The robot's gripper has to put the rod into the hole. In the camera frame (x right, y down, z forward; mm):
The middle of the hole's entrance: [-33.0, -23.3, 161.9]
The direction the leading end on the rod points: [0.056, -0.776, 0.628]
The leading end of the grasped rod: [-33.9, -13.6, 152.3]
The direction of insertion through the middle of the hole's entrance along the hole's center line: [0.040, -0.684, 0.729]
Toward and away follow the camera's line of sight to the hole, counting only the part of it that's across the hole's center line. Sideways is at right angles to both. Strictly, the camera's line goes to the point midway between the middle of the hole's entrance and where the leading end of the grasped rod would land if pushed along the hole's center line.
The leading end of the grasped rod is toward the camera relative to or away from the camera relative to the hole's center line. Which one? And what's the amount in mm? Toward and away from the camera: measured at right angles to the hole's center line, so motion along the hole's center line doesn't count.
Away, 1 mm

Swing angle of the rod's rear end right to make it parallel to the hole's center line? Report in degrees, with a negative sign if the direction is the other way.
-2.1

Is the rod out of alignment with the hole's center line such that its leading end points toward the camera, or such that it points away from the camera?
Toward
